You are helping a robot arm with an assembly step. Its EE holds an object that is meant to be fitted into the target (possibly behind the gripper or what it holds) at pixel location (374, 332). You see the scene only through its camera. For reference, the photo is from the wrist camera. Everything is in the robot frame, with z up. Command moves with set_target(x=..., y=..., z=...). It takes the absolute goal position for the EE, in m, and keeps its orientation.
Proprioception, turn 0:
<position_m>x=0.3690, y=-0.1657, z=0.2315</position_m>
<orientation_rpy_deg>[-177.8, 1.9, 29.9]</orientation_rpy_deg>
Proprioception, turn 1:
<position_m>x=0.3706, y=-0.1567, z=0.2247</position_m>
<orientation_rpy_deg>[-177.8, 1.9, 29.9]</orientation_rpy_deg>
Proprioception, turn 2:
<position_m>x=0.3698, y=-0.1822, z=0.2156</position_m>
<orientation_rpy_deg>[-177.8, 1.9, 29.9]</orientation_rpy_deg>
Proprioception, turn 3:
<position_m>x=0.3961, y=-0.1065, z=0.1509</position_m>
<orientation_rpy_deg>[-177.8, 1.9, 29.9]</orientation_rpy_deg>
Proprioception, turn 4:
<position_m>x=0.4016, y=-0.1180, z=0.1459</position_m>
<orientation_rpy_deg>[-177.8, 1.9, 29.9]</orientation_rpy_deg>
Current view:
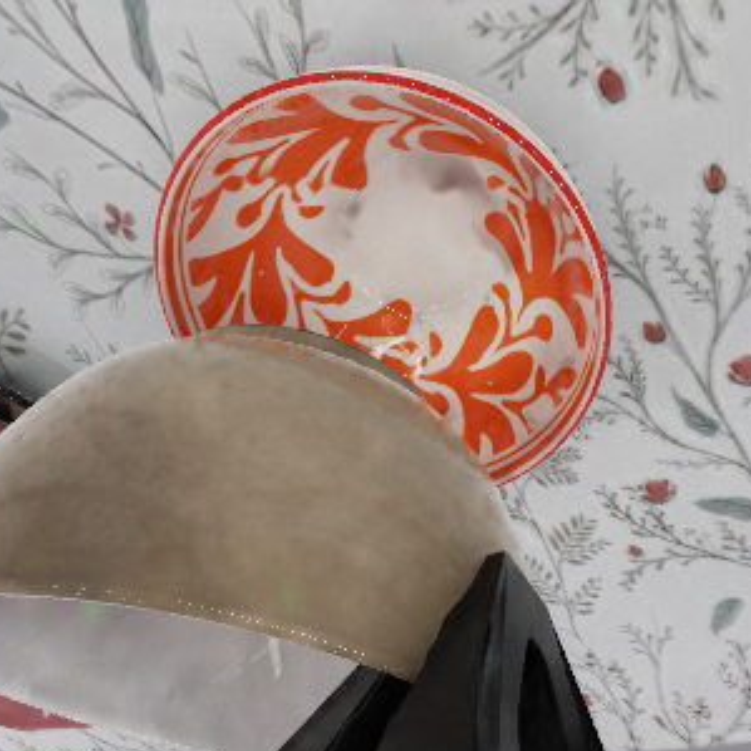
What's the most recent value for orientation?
[-177.8, 1.9, 29.9]
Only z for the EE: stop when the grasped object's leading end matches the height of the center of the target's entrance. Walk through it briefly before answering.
Now at x=0.4016, y=-0.1180, z=0.1459
Move by x=0.0000, y=0.0000, z=-0.0362
x: 0.4016 + 0.0000 = 0.4016
y: -0.1180 + 0.0000 = -0.1180
z: 0.1459 - 0.0362 = 0.1097
Final answer: set_target(x=0.4016, y=-0.1180, z=0.1097)
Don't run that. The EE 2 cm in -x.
set_target(x=0.3816, y=-0.1180, z=0.1459)
